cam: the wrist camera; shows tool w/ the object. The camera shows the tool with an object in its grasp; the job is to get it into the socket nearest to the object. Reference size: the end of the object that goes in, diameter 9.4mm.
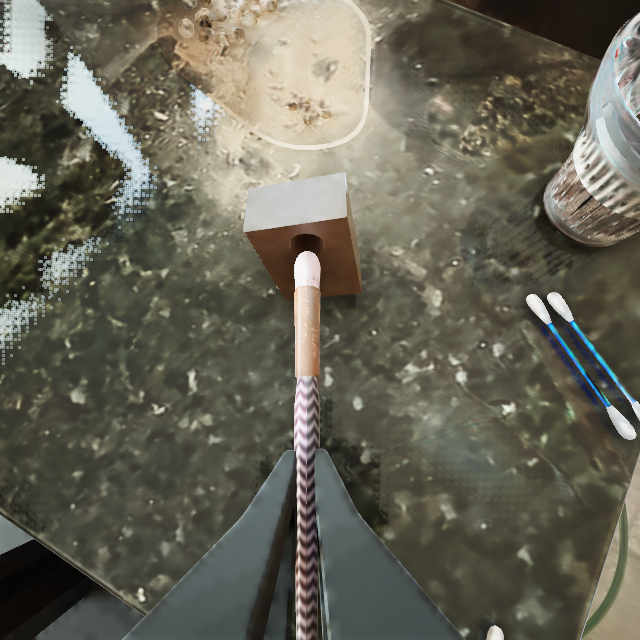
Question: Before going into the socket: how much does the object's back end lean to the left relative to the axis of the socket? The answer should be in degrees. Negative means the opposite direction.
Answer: -1

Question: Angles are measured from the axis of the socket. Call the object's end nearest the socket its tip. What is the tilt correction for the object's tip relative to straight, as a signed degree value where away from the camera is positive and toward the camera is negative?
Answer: +7°

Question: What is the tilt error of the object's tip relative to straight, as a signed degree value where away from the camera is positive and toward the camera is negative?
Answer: -7°

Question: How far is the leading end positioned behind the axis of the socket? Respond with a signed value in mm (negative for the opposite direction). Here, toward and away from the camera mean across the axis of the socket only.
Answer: 0.2
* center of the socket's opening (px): x=306, y=245
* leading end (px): x=307, y=252
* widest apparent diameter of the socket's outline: 36 px
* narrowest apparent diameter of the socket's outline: 23 px
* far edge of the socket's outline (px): x=306, y=256
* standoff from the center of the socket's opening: 2.9 mm
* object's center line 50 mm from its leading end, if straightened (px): x=304, y=384
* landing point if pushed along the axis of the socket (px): x=307, y=246
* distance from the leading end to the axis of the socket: 0.4 mm
